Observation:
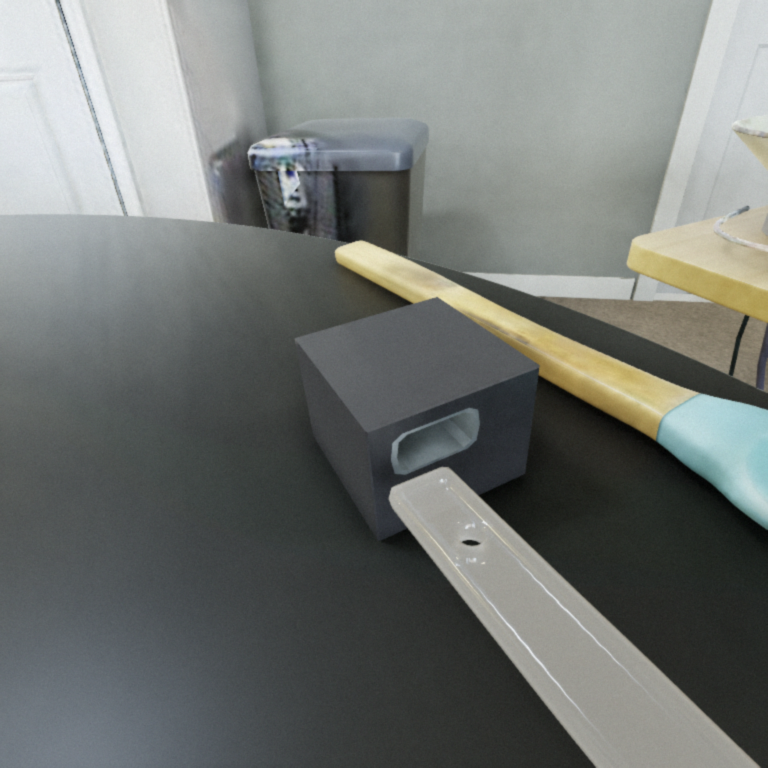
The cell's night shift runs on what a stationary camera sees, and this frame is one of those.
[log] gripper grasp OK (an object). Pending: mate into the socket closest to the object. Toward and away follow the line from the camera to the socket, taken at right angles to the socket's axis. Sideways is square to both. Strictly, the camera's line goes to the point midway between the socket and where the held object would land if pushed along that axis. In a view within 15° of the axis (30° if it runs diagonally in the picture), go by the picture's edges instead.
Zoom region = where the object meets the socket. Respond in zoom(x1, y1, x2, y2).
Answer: zoom(150, 290, 550, 690)
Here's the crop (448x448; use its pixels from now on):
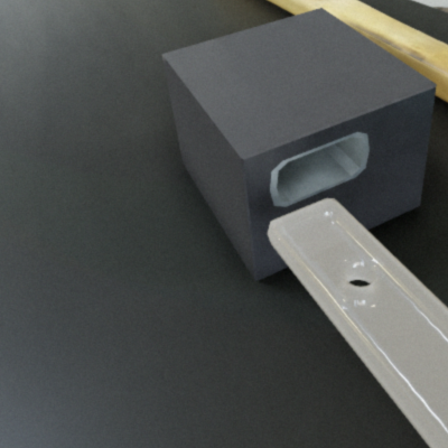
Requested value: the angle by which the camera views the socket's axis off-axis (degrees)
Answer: 51 degrees
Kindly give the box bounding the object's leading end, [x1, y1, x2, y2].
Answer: [264, 195, 332, 237]
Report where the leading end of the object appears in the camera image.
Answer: [298, 216]
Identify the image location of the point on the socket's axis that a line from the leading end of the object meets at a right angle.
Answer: [340, 190]
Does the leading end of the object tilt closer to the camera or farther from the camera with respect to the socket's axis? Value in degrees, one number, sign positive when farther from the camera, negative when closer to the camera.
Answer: 3
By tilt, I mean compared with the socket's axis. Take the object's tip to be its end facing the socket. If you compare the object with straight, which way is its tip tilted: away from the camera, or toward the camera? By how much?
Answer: Away from the camera, 3 degrees
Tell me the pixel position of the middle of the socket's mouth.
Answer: [321, 169]
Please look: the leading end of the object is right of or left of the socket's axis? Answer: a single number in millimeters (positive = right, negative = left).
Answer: -9.7
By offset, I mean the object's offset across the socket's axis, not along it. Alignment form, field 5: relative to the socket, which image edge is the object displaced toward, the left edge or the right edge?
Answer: Left edge
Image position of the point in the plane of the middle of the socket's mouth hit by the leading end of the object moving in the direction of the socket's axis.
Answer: [281, 193]
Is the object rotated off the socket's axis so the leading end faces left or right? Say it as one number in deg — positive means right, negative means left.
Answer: -3
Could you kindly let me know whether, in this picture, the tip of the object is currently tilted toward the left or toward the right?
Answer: The tip is tilted toward the left.
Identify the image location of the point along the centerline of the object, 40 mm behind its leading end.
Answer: [442, 377]
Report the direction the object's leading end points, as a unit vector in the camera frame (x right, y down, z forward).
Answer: [-0.46, -0.42, 0.78]
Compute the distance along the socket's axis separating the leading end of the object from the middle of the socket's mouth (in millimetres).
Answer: 7.4 mm
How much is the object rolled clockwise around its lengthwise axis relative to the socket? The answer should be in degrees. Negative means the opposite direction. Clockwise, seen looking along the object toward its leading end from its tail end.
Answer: 3
